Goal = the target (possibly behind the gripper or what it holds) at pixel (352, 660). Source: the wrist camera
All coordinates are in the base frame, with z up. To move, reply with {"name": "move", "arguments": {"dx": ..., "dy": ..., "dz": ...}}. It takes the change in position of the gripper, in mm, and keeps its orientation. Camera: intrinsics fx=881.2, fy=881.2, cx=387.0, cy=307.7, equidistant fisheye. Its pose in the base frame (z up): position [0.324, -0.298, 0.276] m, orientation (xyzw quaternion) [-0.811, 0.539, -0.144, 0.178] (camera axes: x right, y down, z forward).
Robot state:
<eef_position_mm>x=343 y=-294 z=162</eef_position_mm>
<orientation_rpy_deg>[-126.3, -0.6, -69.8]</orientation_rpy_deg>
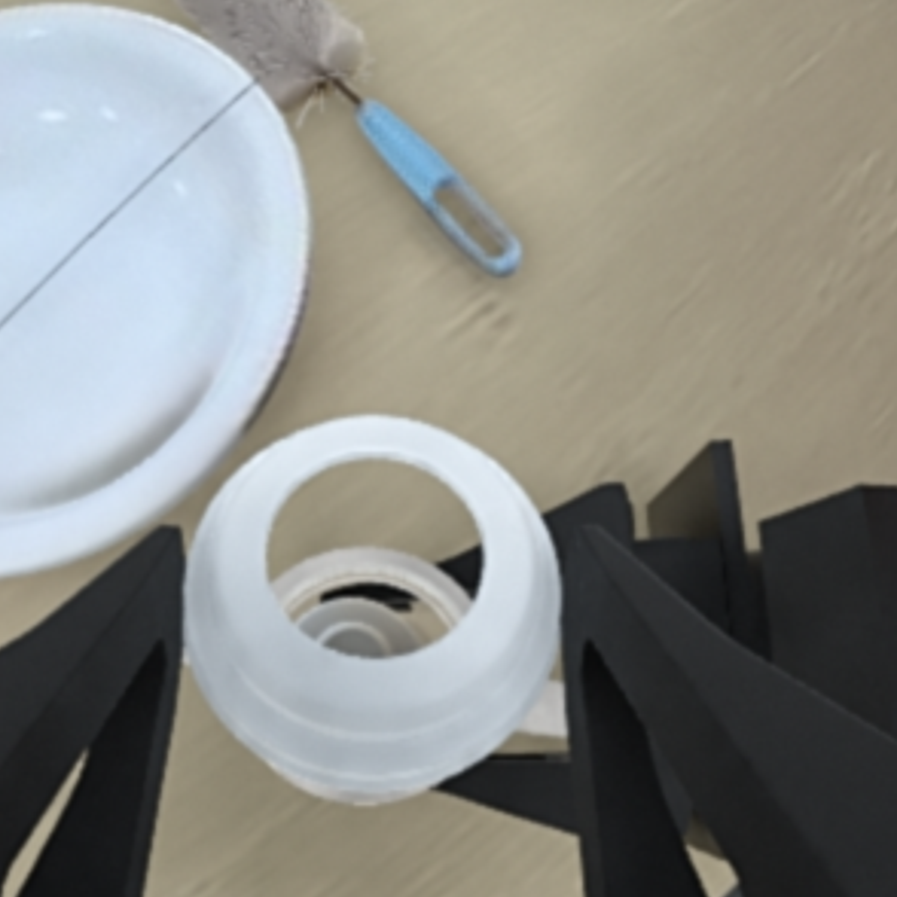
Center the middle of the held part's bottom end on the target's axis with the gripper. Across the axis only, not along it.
{"name": "move", "arguments": {"dx": -7, "dy": 0, "dz": 0}}

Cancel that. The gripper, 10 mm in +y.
{"name": "move", "arguments": {"dx": 0, "dy": 10, "dz": 0}}

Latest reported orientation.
[-126.3, -0.6, -69.8]
